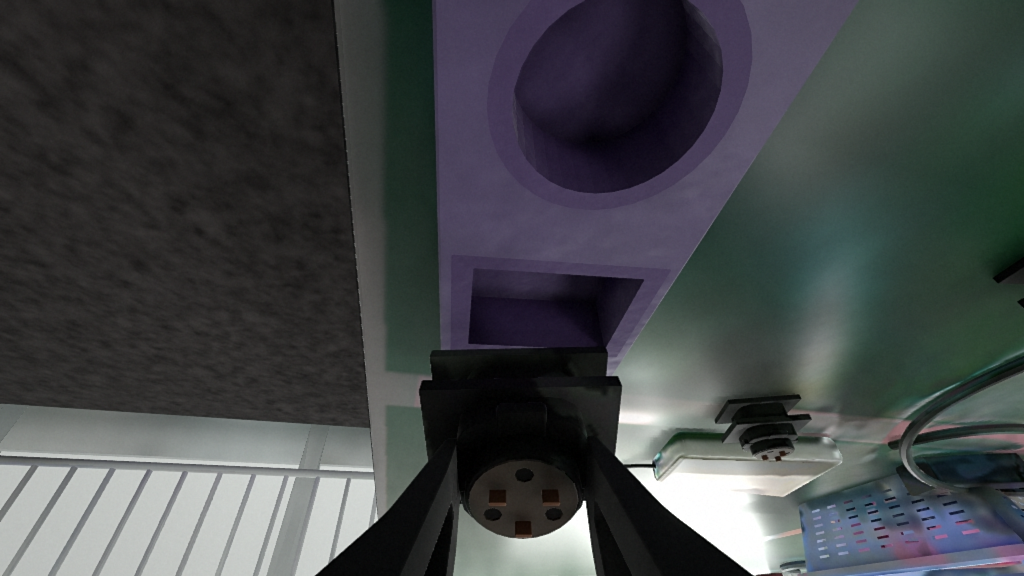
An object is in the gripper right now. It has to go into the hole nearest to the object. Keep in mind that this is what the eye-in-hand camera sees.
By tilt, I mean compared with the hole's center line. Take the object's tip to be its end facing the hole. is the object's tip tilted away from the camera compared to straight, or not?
yes
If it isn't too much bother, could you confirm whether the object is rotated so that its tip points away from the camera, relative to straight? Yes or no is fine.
Yes
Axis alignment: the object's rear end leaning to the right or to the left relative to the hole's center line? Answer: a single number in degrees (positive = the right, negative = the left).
1
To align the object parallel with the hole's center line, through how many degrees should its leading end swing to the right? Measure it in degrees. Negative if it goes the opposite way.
1
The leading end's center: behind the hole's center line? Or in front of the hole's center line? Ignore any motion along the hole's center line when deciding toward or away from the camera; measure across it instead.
Behind
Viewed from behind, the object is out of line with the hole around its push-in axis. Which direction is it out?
Counterclockwise
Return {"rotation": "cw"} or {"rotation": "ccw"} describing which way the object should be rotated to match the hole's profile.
{"rotation": "cw"}
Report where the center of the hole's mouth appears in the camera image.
(547, 314)
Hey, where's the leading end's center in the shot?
(519, 403)
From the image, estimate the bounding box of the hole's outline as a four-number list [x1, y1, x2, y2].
[467, 268, 644, 350]
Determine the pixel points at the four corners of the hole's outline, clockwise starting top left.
(473, 268), (644, 279), (604, 350), (467, 344)
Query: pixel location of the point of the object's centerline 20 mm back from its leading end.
(521, 451)
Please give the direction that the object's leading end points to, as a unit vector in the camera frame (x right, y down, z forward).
[-0.01, -0.39, 0.92]
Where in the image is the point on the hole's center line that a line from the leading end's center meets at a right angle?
(555, 392)
